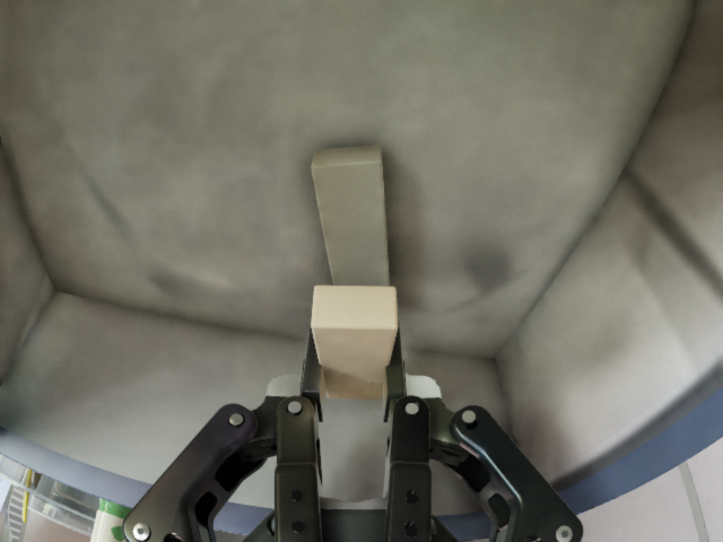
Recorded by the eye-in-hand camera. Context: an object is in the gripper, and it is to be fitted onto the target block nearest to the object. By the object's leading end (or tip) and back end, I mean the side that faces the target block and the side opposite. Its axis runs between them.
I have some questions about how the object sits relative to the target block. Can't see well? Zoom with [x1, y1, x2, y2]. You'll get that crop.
[150, 10, 570, 430]
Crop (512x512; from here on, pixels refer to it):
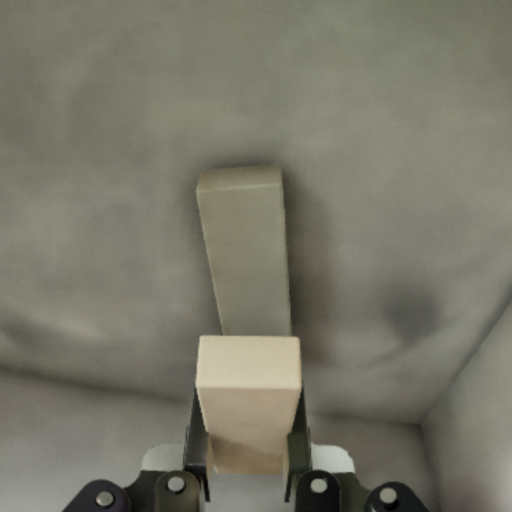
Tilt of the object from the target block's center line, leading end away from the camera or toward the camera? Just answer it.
Toward
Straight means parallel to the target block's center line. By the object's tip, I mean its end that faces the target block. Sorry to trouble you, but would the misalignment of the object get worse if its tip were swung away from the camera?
No
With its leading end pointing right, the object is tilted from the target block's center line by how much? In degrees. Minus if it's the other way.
0.0
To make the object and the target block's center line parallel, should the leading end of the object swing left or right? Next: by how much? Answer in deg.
0.0 degrees
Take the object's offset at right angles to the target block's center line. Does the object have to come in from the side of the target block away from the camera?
Yes
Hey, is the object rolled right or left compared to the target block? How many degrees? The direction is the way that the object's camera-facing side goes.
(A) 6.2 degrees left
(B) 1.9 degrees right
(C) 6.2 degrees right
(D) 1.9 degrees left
C
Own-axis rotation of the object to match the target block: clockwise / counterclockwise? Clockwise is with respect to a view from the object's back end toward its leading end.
Counterclockwise
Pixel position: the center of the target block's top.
x=251, y=288
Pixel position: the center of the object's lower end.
x=249, y=399
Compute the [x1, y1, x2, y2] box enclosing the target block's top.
[193, 181, 293, 366]
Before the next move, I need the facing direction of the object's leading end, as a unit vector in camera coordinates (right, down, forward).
[0.01, -0.81, 0.58]
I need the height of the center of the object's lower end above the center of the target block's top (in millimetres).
28.2
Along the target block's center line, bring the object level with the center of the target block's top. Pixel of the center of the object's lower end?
x=250, y=336
